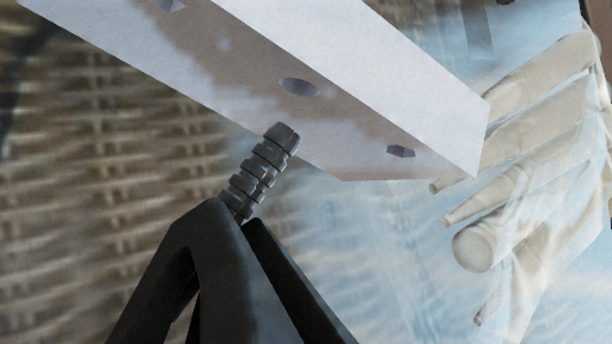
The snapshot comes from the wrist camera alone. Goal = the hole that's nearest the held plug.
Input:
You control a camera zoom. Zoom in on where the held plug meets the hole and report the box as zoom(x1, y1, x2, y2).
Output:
zoom(130, 30, 360, 260)
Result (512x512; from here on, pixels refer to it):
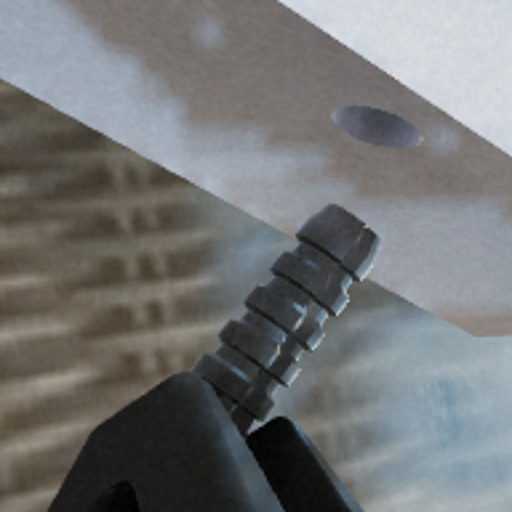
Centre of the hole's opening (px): [377, 127]
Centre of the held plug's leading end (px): [356, 220]
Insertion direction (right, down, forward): [0.25, -0.93, 0.27]
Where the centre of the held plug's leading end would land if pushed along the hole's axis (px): [379, 138]
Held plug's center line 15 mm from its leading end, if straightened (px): [319, 348]
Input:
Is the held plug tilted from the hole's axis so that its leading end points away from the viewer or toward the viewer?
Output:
Toward
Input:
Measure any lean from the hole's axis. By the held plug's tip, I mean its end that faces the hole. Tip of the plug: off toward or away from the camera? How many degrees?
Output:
Toward, 7.8°
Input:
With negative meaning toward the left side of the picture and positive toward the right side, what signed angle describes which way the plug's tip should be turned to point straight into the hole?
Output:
-20.0°
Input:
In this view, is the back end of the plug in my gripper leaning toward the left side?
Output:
Yes
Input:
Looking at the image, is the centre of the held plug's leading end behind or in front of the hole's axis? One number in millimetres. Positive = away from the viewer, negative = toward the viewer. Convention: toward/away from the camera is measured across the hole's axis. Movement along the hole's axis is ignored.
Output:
3
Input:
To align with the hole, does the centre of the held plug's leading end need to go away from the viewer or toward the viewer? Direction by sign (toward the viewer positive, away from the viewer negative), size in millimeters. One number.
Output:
3
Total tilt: 21.4 deg
